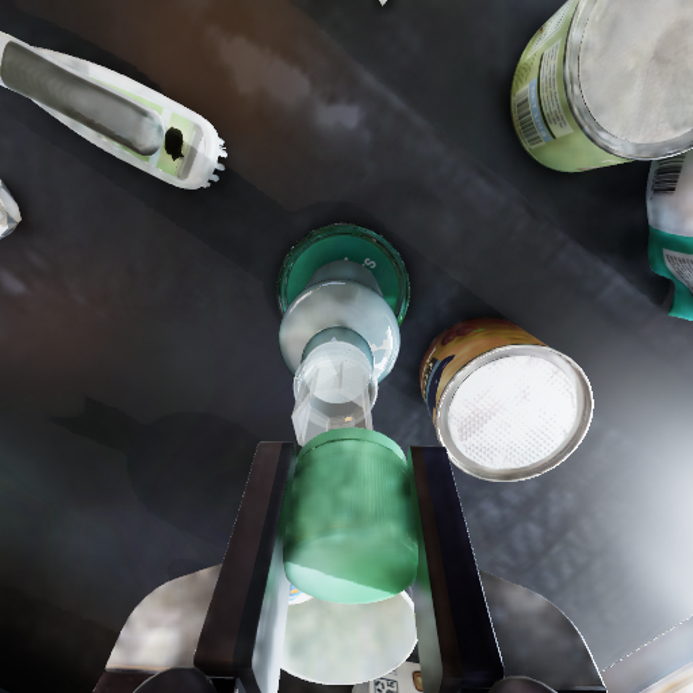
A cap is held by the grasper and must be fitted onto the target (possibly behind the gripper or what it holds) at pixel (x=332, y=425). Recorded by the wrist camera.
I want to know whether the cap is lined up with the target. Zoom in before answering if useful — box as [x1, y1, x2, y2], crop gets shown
[230, 360, 500, 630]
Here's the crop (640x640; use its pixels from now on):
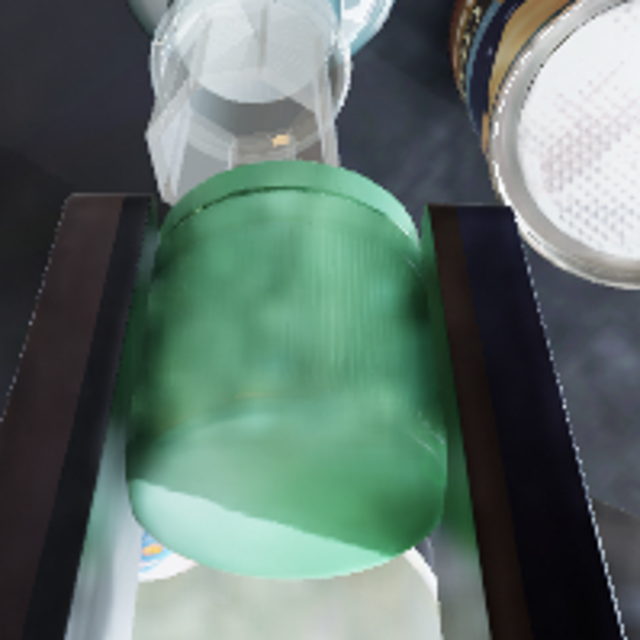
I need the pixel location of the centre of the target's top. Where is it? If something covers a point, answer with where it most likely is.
[243, 154]
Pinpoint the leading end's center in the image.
[287, 256]
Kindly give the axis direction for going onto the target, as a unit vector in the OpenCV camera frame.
[0.01, -0.32, 0.95]
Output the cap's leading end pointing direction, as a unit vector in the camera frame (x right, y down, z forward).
[0.01, -0.52, 0.86]
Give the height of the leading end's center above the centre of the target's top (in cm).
1.1
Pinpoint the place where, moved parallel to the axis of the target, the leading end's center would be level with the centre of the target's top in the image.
[287, 191]
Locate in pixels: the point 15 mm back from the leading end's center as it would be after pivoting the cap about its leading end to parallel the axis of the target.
[288, 376]
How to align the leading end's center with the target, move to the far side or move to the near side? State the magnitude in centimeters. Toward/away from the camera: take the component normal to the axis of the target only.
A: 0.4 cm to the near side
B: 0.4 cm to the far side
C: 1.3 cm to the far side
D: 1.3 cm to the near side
A
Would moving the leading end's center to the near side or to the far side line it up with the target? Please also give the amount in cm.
0.4 cm to the near side
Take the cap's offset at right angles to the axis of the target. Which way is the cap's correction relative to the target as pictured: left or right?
Left
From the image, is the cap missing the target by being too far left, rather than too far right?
No
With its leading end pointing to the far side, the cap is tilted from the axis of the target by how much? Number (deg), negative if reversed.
-12.1
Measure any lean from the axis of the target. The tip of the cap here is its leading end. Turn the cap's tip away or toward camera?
away
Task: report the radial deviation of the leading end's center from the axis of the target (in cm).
0.6
